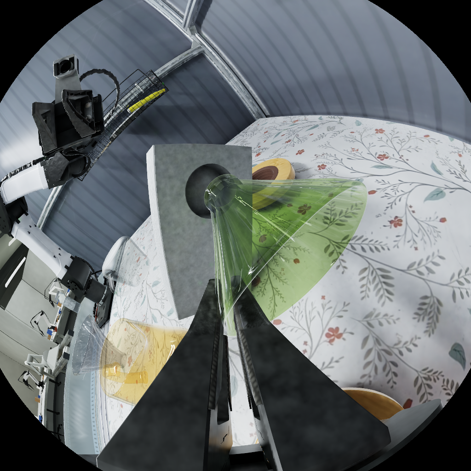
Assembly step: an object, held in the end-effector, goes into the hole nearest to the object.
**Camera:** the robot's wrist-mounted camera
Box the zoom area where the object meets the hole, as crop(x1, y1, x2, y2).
crop(100, 100, 300, 300)
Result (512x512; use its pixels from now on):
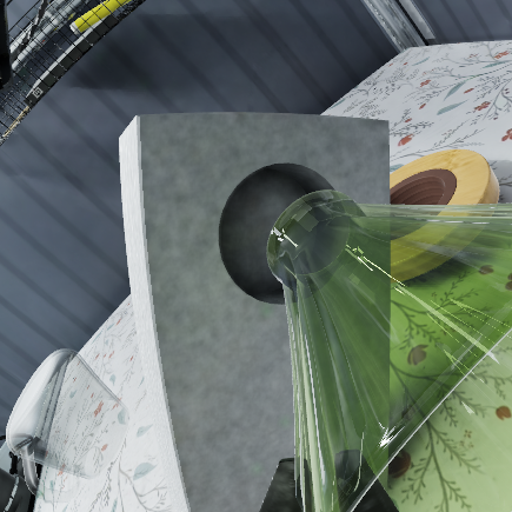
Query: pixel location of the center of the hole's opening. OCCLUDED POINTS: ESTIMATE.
(286, 234)
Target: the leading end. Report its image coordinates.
(313, 238)
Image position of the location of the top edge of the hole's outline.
(297, 164)
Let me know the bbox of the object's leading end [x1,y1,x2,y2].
[264, 188, 358, 284]
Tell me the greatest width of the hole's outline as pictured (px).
142
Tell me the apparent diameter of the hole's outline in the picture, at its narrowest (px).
127
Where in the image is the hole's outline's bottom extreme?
(277, 304)
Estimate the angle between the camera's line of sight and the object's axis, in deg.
42
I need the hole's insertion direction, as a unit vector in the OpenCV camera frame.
[-0.55, -0.26, 0.80]
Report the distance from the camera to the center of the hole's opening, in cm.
13.6 cm
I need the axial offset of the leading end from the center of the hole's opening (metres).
0.0056
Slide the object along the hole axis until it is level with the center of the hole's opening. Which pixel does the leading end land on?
(304, 236)
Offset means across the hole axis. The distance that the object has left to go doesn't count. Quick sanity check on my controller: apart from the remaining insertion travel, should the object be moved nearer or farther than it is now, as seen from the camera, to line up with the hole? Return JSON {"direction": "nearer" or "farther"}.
{"direction": "nearer"}
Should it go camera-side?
Yes.
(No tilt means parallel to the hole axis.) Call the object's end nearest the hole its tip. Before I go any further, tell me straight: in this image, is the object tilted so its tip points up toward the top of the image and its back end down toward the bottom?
Yes
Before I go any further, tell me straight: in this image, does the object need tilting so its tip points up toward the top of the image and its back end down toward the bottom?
No
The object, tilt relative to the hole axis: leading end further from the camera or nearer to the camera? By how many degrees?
7 degrees nearer
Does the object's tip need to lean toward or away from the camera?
It needs to lean away from the camera.
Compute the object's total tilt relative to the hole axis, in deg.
23
